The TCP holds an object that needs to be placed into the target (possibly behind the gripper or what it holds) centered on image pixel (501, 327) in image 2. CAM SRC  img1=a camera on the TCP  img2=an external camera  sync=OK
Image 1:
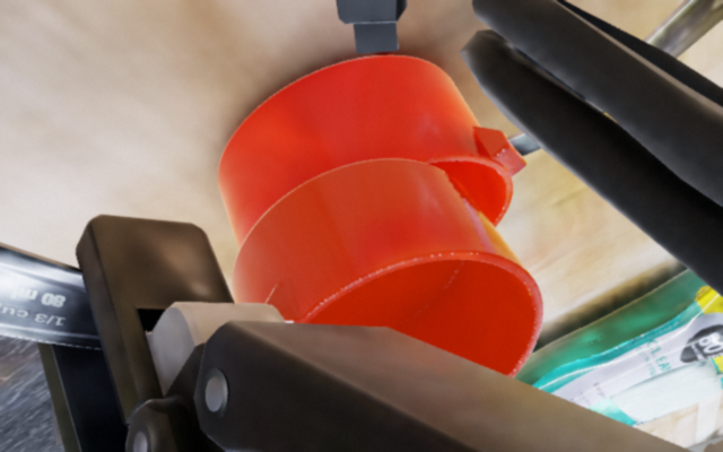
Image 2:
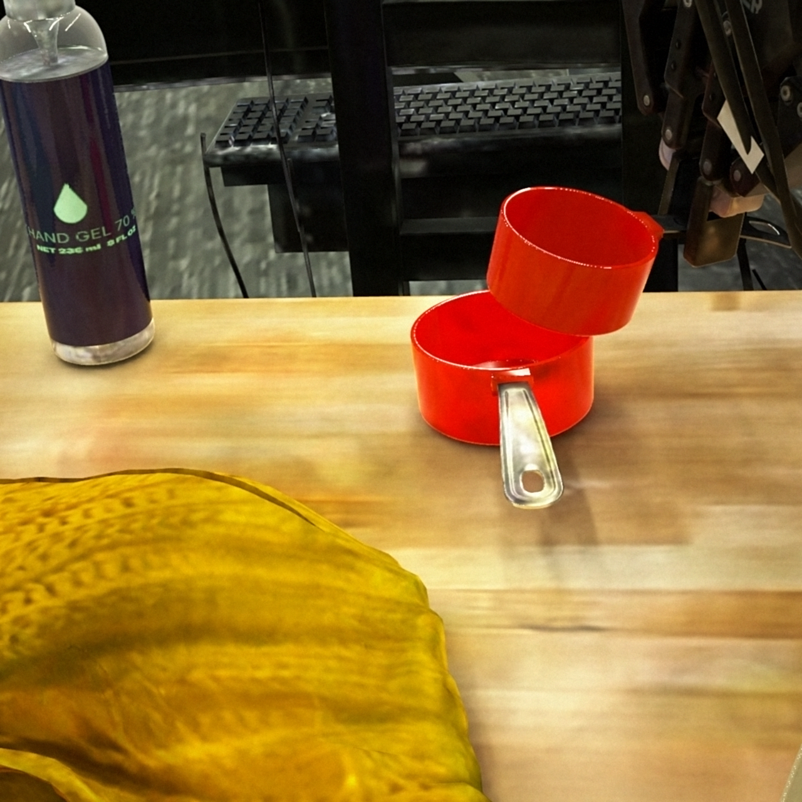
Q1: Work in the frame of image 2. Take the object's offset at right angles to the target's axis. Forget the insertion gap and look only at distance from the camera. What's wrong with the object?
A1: Too far from the camera.

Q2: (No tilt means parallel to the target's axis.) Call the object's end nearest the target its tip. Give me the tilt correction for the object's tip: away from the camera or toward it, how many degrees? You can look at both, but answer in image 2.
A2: Toward the camera, 5°

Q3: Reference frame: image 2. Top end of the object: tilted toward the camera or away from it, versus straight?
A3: Toward

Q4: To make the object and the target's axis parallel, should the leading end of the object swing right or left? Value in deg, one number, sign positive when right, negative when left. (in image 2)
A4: 16

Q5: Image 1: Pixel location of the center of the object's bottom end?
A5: [355, 258]

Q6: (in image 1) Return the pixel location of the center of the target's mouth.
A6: [386, 244]

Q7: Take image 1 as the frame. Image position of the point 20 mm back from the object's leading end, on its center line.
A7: [385, 321]

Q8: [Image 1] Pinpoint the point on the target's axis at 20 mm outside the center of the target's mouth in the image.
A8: [417, 310]

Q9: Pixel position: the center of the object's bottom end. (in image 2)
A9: [559, 296]

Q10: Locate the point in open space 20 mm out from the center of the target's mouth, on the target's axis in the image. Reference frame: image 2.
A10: [498, 281]

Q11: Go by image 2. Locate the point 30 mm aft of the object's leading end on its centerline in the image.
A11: [578, 230]

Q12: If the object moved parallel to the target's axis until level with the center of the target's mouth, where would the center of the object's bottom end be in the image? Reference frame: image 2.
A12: [560, 320]

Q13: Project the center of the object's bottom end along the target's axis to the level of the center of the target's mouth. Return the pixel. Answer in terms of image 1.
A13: [339, 222]
